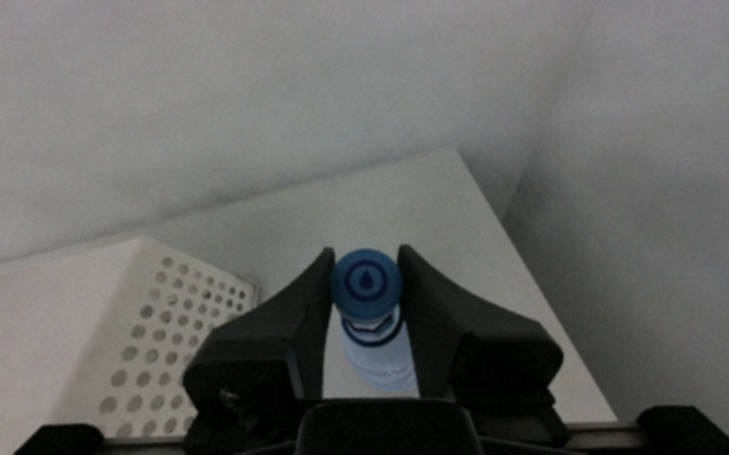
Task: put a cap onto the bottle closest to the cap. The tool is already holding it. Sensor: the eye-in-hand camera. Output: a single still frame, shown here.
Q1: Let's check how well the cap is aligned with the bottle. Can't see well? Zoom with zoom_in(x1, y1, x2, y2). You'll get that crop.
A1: zoom_in(280, 230, 430, 380)
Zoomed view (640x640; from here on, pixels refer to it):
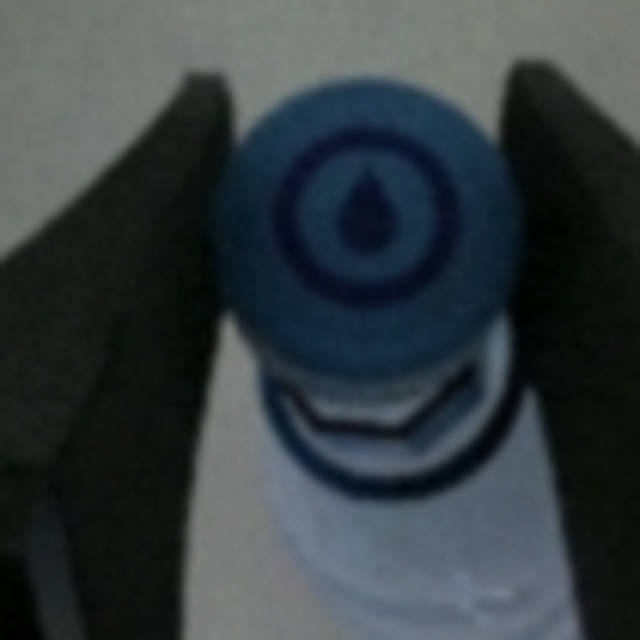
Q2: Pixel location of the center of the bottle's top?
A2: [370, 318]
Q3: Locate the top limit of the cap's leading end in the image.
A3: [364, 120]
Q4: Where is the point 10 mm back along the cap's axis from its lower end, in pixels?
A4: [366, 224]
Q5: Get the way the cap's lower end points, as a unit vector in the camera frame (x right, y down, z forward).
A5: [-0.01, 0.52, 0.85]
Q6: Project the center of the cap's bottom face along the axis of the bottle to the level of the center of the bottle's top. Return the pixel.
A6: [373, 267]
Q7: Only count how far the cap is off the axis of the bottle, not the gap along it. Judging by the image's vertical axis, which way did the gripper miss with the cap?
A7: Up
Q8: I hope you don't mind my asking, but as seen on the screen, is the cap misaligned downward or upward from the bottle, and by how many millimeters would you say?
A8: Upward, 5.6 mm
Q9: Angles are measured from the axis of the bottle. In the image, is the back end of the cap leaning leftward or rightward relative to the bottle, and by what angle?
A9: Rightward, 13°
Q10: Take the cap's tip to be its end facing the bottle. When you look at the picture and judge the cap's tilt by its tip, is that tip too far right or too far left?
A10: The tip is too far left.
